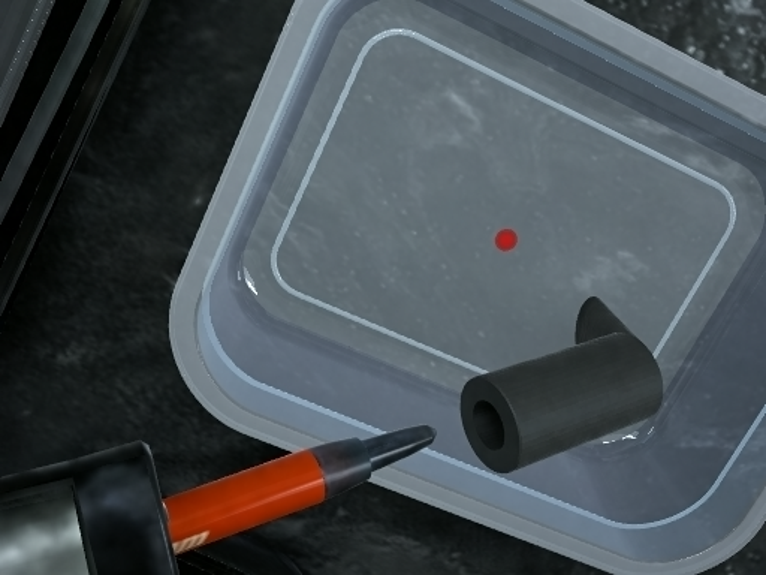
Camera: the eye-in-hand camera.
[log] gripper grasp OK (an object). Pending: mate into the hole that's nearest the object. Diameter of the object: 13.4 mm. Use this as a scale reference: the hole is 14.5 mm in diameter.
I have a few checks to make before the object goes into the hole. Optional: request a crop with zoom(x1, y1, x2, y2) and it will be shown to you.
zoom(240, 250, 540, 550)
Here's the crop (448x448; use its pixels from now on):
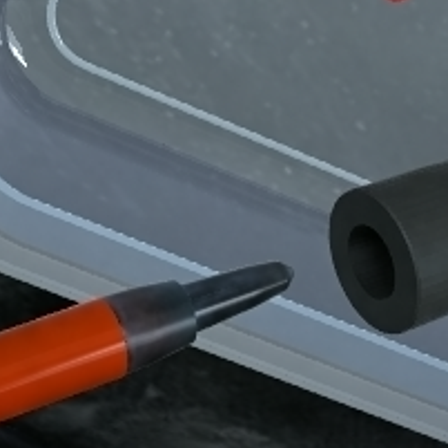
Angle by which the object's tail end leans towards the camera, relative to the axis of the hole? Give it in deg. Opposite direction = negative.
0.9
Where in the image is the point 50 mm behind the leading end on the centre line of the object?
[31, 365]
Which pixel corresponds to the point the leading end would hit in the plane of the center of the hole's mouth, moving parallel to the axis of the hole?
[374, 242]
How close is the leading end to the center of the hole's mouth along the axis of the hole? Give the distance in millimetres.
18.3 mm
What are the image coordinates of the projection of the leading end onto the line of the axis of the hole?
[288, 291]
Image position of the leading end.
[291, 271]
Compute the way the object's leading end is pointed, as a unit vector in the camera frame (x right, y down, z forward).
[0.85, -0.22, 0.48]
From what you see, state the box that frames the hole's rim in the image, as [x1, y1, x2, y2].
[348, 224, 395, 300]
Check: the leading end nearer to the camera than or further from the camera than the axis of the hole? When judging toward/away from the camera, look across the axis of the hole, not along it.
nearer
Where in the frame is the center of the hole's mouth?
[371, 262]
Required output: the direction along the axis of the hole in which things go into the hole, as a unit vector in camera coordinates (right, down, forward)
[0.86, -0.21, 0.46]
